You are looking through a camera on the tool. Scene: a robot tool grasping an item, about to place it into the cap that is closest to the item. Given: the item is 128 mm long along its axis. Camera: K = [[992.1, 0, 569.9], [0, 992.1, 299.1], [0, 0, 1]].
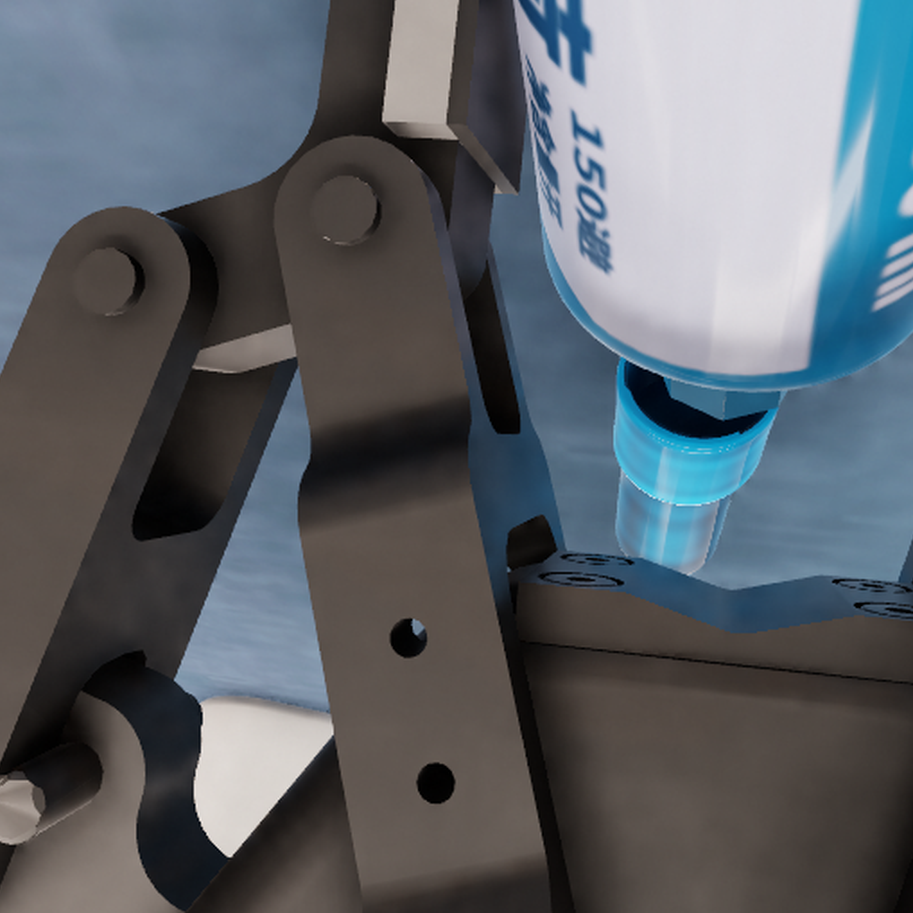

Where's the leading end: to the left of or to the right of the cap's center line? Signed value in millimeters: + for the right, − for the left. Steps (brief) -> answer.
Leading end at (727, 360), cap at (700, 374)
Gap along the axis ≈ 6.7 mm
Pushed straight in, it lands at (720, 389)
Its miss has a component of 22.7 px to the right
Scale that way ≈ 7.4 px/mm
Offset = 22.7 / 7.4 = 3.1 mm
Answer: +3.1

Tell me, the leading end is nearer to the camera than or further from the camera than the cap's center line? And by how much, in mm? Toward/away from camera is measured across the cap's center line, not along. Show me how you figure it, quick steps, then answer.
Leading end at (727, 360), cap at (700, 374)
Gap along the axis ≈ 6.7 mm
Pushed straight in, it lands at (720, 389)
Its miss has a component of 10.1 px nearer to the camera
Scale that way ≈ 5.92 px/mm
Offset = 10.1 / 5.92 = 1.7 mm
Answer: 1.7 mm nearer

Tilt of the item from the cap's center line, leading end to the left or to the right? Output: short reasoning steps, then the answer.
Leading end at (727, 360)
50 mm back along its center line: (758, 36)
If it were straight, that would be at (802, 38)
The difference has a component of 43.8 px to the left
At about 10.97 px/mm, that's 43.8 / 10.97 = 4.0 mm
Its rear end leans asin(4.0 / 50) = 5° that way, so its leading end points to the right
Answer: Right

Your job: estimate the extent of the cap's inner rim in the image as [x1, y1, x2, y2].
[626, 317, 774, 436]

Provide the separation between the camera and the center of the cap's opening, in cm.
13.8 cm

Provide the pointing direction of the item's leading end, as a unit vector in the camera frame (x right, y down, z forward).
[0.06, 0.64, 0.76]

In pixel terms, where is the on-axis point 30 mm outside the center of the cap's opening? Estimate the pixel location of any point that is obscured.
(731, 221)

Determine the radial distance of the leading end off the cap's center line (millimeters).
3.5
